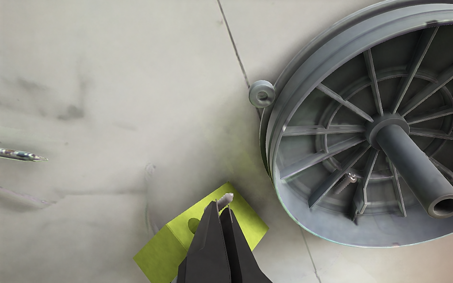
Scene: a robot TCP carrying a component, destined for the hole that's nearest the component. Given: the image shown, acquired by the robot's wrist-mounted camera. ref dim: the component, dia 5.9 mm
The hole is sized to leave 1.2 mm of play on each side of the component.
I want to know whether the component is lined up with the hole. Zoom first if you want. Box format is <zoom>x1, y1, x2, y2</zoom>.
<zoom>150, 160, 260, 270</zoom>
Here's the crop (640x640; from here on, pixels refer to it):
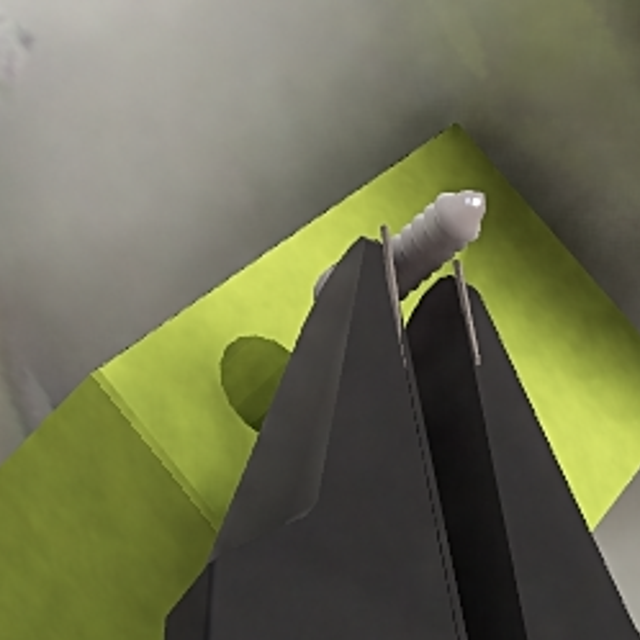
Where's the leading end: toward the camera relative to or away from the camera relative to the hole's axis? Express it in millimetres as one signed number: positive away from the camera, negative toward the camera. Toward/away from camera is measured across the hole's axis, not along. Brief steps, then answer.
Leading end at (343, 317), hole at (270, 387)
Gap along the axis ≈ 13.6 mm
Pushed straight in, it lands at (228, 424)
Its miss has a component of 55.9 px toward the camera
Scale that way ≈ 10.07 px/mm
Offset = 55.9 / 10.07 = 5.6 mm
Final answer: -5.6
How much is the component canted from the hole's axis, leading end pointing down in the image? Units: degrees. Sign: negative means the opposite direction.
-1
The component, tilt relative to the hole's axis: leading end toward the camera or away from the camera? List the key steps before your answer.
Leading end at (343, 317)
10 mm back along its center line: (433, 238)
If it were straight, that would be at (435, 230)
The difference has a component of 6.8 px toward the camera
At about 9.32 px/mm, that's 6.8 / 9.32 = 0.7 mm
Its rear end leans asin(0.7 / 10) = 4° that way, so its leading end points away from the camera
Final answer: away
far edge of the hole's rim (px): (299, 360)
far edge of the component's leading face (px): (366, 295)
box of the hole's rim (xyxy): [220, 335, 318, 442]
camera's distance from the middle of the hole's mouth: 13.4 cm
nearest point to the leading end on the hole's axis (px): (382, 282)
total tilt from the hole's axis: 4°
